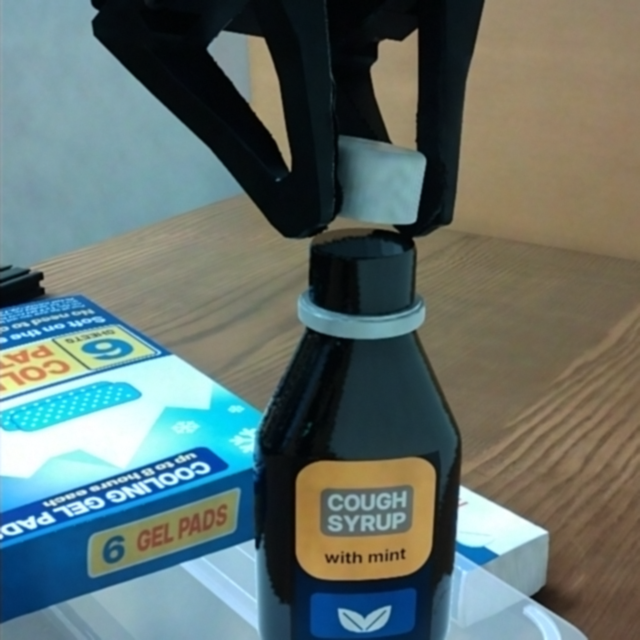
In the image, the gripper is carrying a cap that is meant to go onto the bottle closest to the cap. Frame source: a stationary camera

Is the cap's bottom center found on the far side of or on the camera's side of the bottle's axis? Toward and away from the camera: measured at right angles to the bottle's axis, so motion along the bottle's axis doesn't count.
Far side
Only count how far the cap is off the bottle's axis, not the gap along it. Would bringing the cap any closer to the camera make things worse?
No
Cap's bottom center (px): (351, 209)
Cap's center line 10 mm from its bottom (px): (359, 167)
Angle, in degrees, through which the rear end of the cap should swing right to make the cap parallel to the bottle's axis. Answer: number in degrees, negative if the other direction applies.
-8.5
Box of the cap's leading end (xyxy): [287, 195, 415, 224]
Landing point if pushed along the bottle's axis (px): (350, 236)
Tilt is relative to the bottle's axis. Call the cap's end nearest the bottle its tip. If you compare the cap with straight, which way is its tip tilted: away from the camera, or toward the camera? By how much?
Toward the camera, 6.6 degrees
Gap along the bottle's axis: 6 mm
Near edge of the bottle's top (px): (363, 257)
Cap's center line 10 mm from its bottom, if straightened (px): (352, 167)
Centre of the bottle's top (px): (363, 241)
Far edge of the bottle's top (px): (363, 227)
